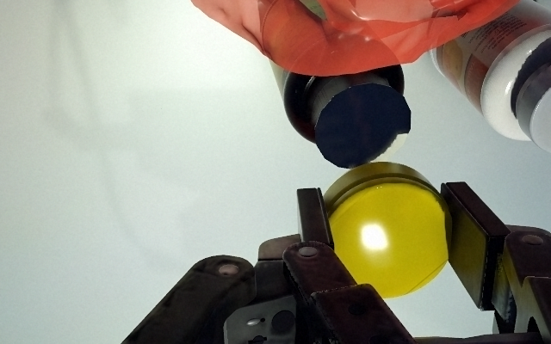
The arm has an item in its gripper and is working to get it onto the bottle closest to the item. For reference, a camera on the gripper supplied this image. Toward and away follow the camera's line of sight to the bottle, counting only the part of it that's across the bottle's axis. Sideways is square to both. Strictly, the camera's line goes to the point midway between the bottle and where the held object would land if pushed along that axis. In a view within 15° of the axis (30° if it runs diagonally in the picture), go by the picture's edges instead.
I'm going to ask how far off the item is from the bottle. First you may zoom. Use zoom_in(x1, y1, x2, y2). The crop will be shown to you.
zoom_in(230, 50, 510, 330)
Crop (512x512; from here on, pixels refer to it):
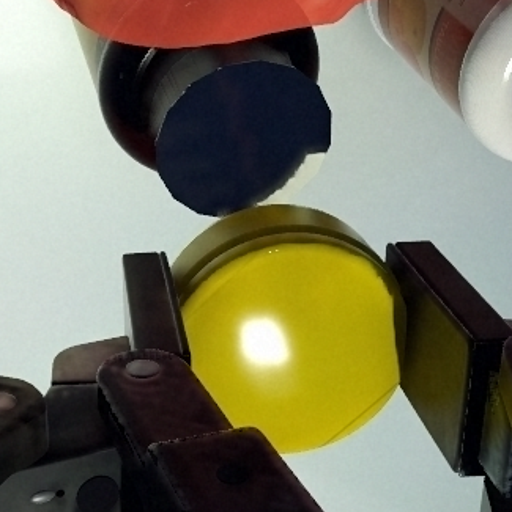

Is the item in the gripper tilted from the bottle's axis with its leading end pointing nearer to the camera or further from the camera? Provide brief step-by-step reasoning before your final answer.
If it were straight, the item would be seen about 43° from end-on
It's seen about 30° from end-on
Its back end leans 43 - 30 = 13° nearer to the camera, so its leading end points further from the camera
Final answer: further

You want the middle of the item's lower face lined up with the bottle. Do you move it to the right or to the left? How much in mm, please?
9.5 mm right

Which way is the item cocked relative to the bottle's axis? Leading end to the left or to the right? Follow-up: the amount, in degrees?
0°

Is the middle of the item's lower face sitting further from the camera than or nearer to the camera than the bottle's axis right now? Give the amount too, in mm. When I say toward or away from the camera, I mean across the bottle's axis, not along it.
7.5 mm further

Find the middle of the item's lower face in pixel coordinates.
(271, 310)

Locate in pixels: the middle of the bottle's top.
(244, 143)

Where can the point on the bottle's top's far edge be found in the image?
(275, 208)

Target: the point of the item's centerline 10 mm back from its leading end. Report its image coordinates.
(283, 339)

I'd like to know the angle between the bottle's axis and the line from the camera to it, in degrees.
34

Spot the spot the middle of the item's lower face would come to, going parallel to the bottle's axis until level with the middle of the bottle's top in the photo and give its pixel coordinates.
(215, 192)

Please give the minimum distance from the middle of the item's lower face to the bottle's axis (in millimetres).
12.1
